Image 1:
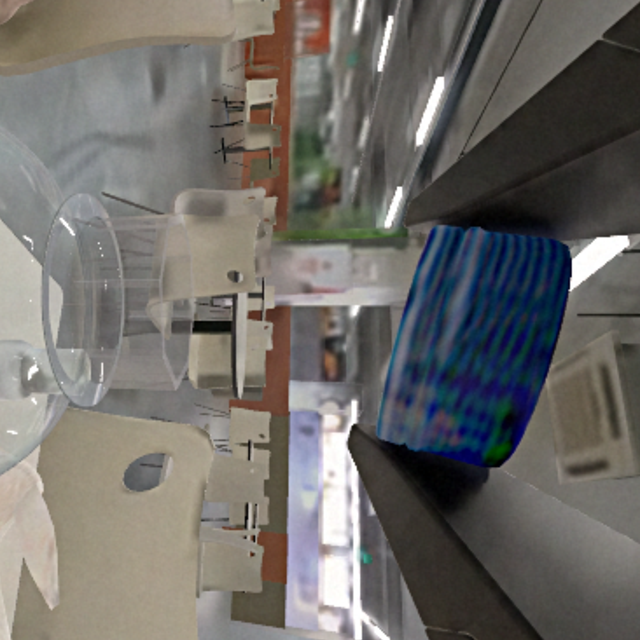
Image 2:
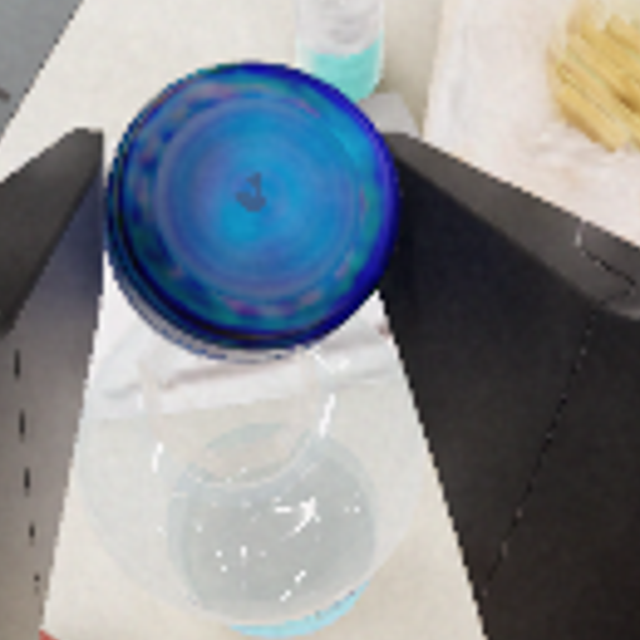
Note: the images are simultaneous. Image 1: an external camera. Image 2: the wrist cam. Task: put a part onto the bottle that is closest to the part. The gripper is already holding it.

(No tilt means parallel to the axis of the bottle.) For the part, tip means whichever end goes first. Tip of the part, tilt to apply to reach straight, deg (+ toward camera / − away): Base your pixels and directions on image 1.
15°
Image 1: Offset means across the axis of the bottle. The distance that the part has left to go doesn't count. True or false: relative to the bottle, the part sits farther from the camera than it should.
True
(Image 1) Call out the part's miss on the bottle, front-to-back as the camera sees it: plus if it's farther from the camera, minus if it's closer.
+7 mm
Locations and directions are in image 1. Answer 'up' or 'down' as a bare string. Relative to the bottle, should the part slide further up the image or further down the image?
up
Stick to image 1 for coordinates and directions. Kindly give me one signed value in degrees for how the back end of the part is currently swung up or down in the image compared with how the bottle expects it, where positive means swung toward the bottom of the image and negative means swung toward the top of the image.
+12°
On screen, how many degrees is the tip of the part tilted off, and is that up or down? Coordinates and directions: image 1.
12°, up
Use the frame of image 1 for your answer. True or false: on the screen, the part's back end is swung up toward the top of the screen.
False
